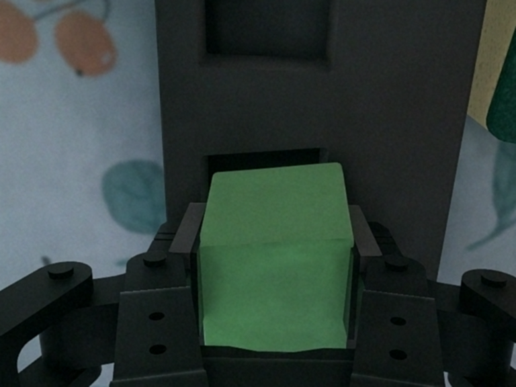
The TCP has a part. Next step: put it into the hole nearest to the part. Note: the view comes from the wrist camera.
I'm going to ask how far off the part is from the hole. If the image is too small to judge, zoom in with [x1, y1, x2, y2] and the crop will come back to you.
[150, 70, 430, 350]
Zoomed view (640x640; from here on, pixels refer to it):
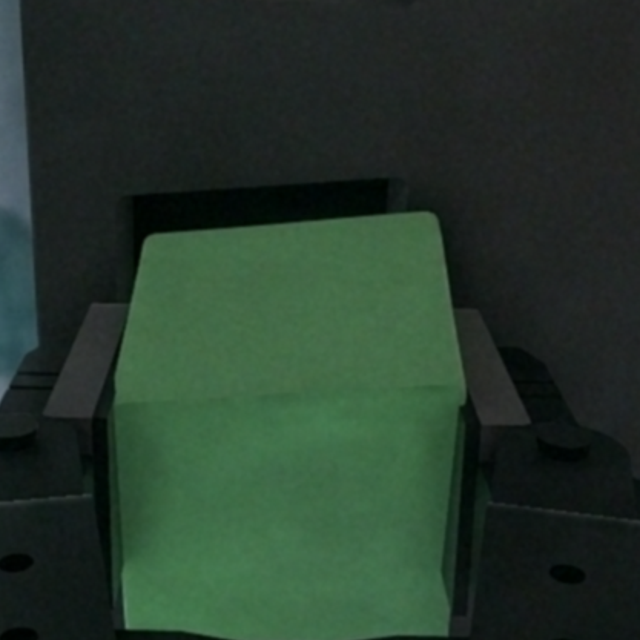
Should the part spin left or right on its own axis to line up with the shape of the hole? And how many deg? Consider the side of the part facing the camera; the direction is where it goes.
right, 1 deg
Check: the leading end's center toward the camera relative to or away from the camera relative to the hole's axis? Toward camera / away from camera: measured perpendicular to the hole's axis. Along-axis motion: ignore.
away
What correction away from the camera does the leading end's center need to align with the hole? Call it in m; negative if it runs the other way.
-0.0023
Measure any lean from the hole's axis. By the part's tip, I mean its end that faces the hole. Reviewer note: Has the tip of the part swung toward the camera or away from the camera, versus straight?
The tip has swung 6° toward the camera.
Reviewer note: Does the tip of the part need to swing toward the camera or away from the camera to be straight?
The tip needs to swing 6° away from the camera.
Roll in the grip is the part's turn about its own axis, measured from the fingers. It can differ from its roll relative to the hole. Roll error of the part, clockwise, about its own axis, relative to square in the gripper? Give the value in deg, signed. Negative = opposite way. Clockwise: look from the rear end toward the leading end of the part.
-1
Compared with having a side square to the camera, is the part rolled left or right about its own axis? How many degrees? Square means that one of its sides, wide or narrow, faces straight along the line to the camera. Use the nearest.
right, 1 deg
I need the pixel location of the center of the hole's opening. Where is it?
(258, 309)
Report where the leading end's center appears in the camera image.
(288, 334)
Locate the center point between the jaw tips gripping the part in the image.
(282, 395)
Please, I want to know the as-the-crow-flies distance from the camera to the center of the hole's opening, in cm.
16.9 cm
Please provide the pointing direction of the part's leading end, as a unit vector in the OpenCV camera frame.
[0.02, -0.49, 0.87]
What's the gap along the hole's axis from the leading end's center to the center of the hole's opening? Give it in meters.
0.0031 m
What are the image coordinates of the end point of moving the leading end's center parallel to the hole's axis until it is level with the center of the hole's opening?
(288, 324)
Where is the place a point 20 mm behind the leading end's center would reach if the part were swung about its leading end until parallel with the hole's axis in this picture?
(291, 407)
